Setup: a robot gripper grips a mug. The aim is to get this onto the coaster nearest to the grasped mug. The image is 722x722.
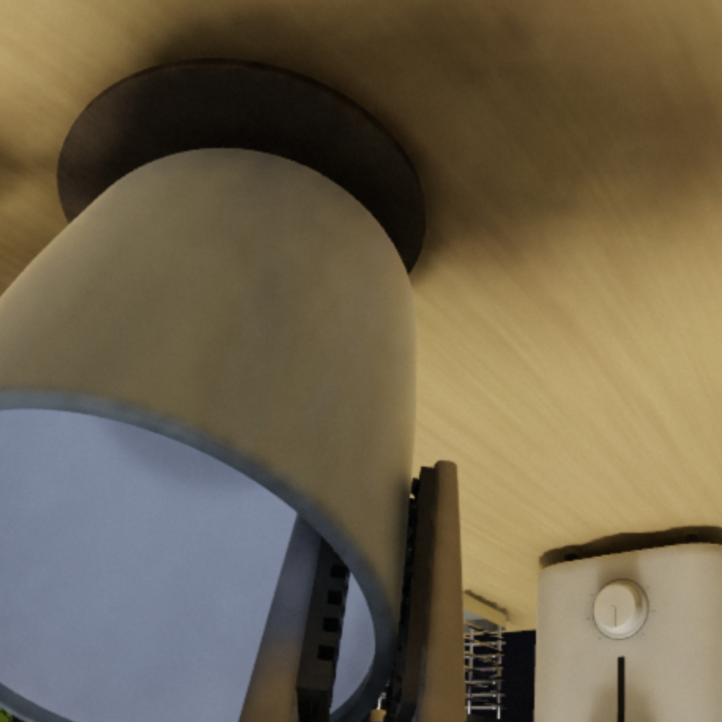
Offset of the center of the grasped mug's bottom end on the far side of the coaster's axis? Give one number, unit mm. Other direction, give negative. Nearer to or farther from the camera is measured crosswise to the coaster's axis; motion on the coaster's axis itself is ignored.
+0.6

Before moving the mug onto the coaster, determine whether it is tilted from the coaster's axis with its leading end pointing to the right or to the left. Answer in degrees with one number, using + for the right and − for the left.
+6

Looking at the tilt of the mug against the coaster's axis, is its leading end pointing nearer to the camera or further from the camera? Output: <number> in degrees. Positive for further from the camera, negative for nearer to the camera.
+28

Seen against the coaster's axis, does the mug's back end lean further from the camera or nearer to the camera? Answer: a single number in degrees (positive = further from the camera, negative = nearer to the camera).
-28

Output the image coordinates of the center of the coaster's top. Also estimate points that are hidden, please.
(234, 222)

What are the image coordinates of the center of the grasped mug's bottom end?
(230, 329)

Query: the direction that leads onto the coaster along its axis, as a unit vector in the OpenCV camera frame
[0.10, -0.88, 0.46]

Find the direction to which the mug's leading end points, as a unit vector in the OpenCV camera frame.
[0.05, -0.55, 0.83]

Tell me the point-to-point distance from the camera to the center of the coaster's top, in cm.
19.0 cm

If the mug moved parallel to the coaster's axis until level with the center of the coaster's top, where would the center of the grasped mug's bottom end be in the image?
(254, 229)

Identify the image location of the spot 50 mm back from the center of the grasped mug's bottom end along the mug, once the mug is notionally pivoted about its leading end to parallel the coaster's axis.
(189, 524)

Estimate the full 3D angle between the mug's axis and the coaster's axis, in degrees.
29 degrees
